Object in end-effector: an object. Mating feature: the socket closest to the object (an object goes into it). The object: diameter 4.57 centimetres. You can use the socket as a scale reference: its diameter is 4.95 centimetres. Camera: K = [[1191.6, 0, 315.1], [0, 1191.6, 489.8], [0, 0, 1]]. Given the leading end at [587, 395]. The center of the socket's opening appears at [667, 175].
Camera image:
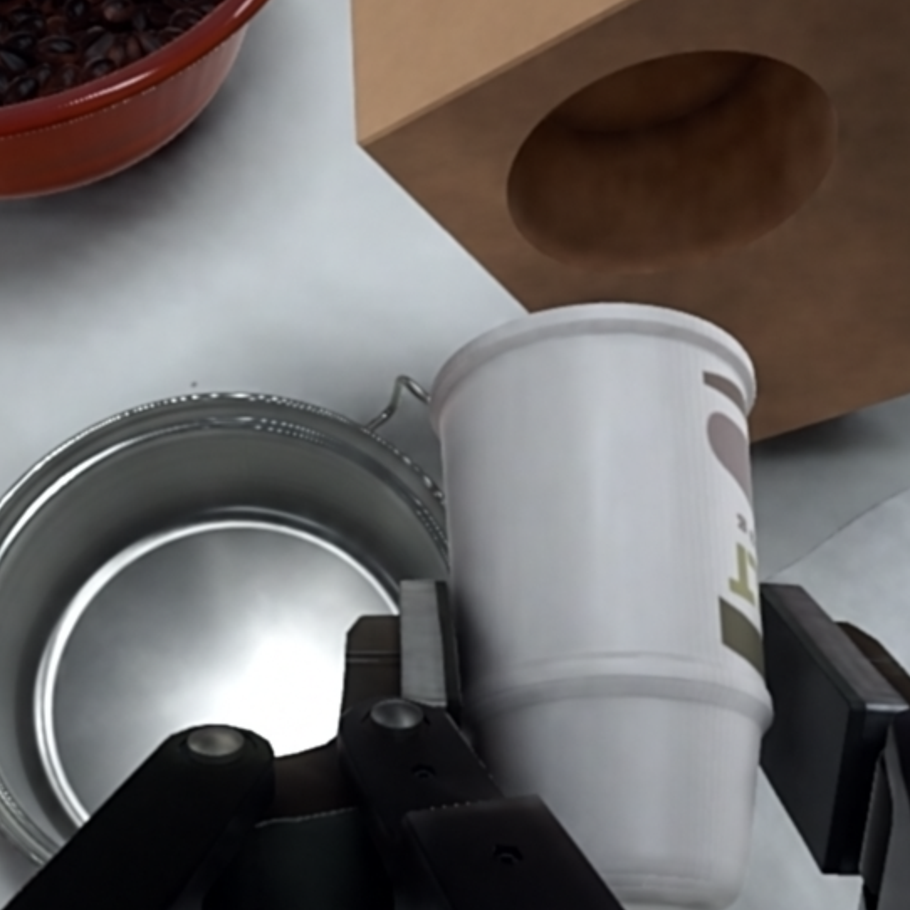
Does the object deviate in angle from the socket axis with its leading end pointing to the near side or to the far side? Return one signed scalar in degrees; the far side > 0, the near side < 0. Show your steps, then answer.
If it were straight, the object would be seen about 59° from end-on
It's seen about 58° from end-on
Its tail end leans 59 - 58 = 1° to the near side, so its leading end points to the far side
Answer: 1
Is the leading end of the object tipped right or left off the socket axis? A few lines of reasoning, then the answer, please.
Leading end at [587, 395]
50 mm back along its center line: [610, 732]
If it were straight, that would be at [633, 733]
The difference has a component of 22.1 px left
At about 8.11 px/mm, that's 22.1 / 8.11 = 2.7 mm
Its tail end leans asin(2.7 / 50) = 3° that way, so its leading end points right
Answer: Right
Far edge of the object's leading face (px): [604, 469]
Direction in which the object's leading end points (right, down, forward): [0.04, -0.89, 0.46]
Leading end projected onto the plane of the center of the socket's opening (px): [560, 202]
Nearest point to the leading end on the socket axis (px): [705, 372]
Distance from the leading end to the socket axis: 16.7 mm
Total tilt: 3°
